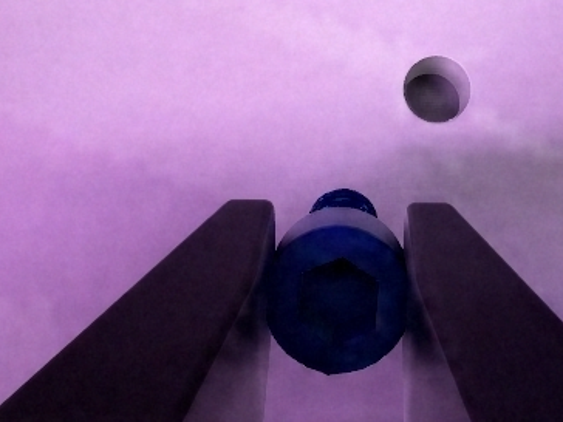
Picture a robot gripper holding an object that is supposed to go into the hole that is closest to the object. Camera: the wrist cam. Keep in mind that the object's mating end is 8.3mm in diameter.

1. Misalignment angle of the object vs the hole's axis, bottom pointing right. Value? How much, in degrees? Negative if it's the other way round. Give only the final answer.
-0.5
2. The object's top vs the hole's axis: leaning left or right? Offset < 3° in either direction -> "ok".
ok
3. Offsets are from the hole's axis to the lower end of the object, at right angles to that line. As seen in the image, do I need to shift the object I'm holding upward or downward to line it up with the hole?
upward
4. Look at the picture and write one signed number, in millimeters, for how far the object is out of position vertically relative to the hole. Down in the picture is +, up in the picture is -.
+17.8 mm
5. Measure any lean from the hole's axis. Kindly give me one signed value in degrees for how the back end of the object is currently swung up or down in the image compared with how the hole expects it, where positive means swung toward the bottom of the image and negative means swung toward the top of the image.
+12.9°
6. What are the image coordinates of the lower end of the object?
[342, 222]
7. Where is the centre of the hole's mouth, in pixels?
[437, 88]
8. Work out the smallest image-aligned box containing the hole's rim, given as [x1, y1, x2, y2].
[403, 56, 470, 121]
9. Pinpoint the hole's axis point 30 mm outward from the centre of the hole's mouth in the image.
[459, 44]
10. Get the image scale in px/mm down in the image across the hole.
7.3
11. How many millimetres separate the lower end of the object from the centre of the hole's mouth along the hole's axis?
Unclear when looking along the axis: roughly 5 to 18 mm. A side view would settle it.
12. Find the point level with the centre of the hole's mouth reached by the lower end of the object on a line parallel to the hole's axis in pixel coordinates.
[345, 222]
